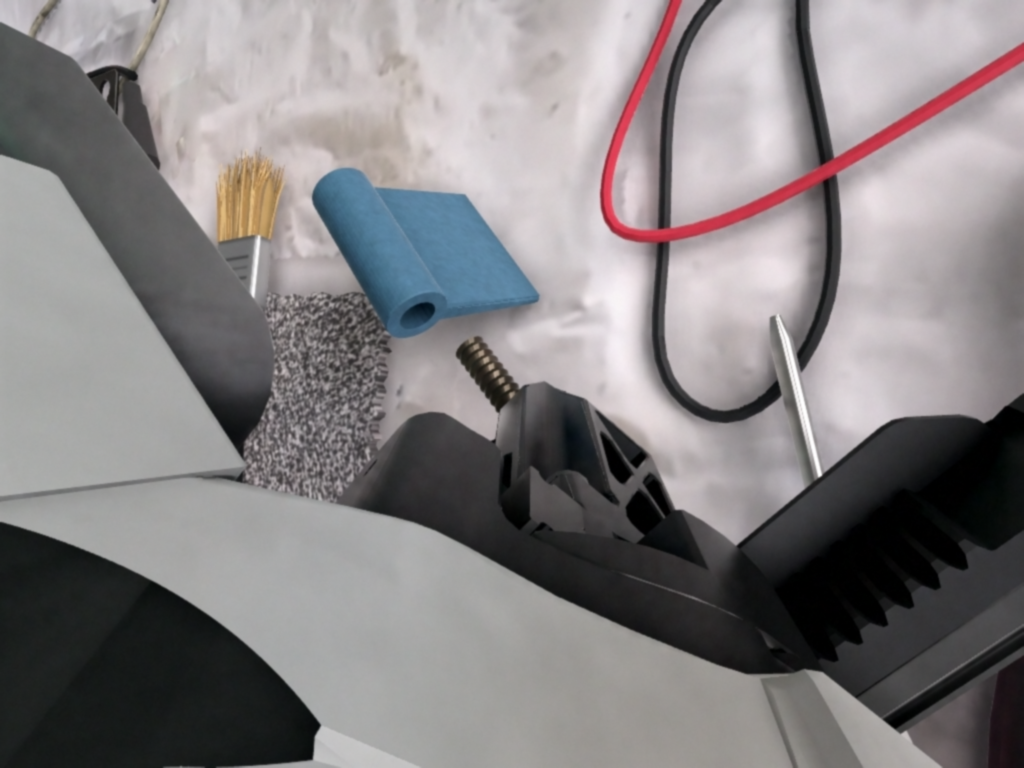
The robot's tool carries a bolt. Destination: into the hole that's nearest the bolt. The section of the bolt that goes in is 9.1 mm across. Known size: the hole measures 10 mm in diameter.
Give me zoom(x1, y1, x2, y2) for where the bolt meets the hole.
zoom(370, 250, 530, 410)
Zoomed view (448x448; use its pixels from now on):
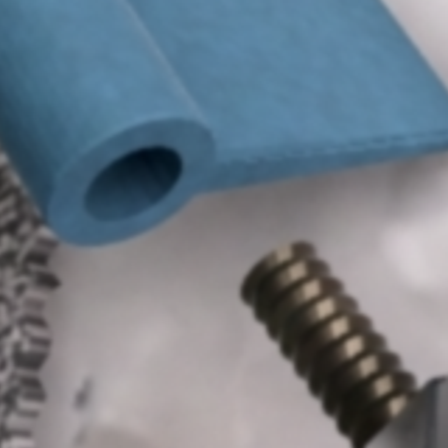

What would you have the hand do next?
Tilt the bolt's tail end 3° left and 5° away from the camera, pivoting on its leading end. Shift the bolt 0.007 m left and 0.004 m towards the camera. Then guide it straight in.
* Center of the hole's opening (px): [133, 184]
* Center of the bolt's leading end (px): [279, 275]
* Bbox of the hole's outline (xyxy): [83, 145, 182, 221]
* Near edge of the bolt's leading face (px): [267, 254]
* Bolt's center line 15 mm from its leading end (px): [368, 393]
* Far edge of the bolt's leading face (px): [291, 295]
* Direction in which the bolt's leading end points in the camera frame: [-0.55, -0.72, 0.43]
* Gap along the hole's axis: 0.014 m
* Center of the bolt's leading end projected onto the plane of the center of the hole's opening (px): [209, 167]
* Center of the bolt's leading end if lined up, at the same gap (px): [203, 296]
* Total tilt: 6°
